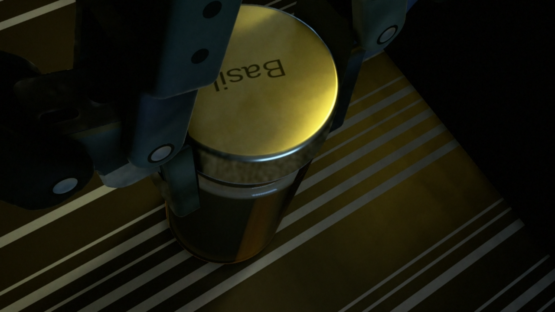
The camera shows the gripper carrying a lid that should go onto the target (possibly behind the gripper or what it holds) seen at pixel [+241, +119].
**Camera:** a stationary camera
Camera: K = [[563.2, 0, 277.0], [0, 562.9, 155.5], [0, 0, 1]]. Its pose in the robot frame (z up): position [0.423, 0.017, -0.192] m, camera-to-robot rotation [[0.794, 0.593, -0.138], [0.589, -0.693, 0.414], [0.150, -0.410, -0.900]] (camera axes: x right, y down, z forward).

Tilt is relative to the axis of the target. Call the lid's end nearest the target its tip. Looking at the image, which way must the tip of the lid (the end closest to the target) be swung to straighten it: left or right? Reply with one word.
left
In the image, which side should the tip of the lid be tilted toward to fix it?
Left
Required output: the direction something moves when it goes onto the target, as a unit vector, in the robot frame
[0.00, 0.00, -1.00]
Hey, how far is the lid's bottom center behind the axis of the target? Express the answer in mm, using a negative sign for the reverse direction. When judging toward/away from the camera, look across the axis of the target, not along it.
0
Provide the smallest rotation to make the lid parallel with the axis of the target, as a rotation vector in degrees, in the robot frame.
[-1, 4, 0]
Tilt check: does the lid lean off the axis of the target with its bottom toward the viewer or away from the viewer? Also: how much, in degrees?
1° toward
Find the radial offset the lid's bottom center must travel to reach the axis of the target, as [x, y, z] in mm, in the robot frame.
[-0.6, 0.2, 0.0]
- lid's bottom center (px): (246, 105)
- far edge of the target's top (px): (254, 54)
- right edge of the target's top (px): (319, 135)
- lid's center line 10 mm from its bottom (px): (247, 84)
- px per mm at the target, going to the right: 3.7
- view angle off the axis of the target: 28°
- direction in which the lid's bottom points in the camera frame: [-0.08, 0.43, 0.90]
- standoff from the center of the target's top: 9 mm
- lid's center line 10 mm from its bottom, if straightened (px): (250, 85)
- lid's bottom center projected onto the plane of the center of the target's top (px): (243, 121)
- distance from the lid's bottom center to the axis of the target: 1 mm
